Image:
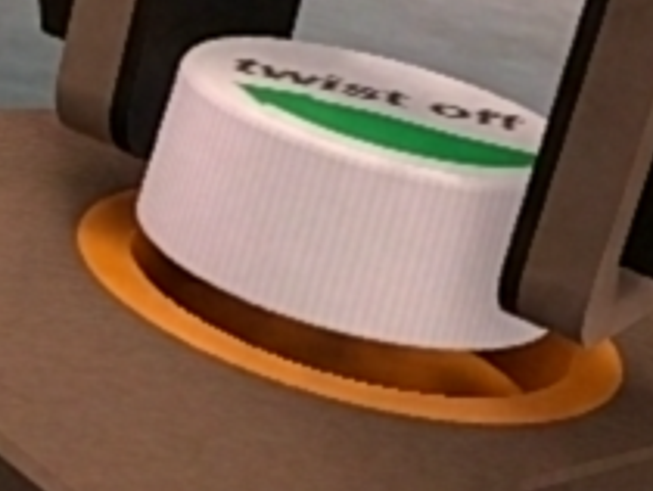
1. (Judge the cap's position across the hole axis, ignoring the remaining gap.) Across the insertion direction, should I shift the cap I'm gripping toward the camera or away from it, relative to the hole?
I should shift it away from the camera.
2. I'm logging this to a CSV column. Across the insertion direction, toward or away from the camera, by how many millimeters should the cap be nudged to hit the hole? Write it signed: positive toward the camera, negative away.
-1.7
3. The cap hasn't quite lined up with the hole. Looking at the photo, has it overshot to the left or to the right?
It has overshot to the left.
